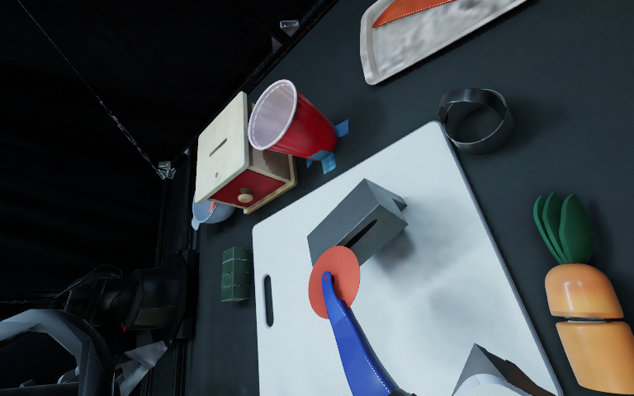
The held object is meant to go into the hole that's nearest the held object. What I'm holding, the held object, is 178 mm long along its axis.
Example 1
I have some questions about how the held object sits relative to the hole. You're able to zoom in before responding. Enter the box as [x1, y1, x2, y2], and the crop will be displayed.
[200, 106, 490, 396]
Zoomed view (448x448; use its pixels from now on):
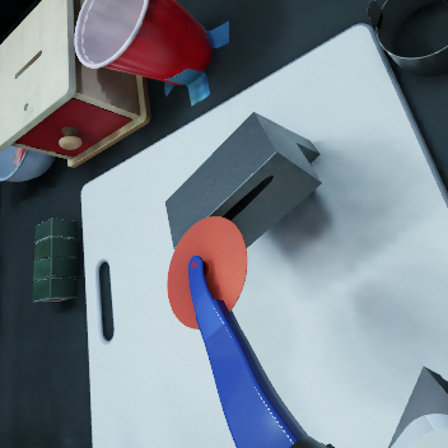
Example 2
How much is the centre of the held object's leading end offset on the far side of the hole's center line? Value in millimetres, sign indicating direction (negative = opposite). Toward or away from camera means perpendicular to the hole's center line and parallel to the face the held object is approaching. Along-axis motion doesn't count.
+3.6
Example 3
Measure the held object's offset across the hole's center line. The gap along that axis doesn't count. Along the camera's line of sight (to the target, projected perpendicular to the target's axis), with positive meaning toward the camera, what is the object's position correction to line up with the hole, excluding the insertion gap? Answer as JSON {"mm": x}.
{"mm": 3.6}
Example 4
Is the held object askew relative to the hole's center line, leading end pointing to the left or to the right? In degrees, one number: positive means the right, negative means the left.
-11.3
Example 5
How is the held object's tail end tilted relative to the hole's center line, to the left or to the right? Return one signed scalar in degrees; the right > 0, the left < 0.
+11.3
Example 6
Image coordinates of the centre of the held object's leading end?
[185, 233]
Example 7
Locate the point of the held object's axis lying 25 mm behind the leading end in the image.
[200, 262]
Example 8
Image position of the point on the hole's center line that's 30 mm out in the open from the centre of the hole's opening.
[250, 247]
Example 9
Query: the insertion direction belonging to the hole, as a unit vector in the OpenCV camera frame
[-0.15, -0.56, 0.81]
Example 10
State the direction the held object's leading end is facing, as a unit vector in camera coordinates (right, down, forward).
[-0.34, -0.49, 0.80]
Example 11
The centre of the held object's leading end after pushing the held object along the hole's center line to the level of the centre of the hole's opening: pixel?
[184, 229]
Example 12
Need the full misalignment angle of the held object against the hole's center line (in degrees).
11.3
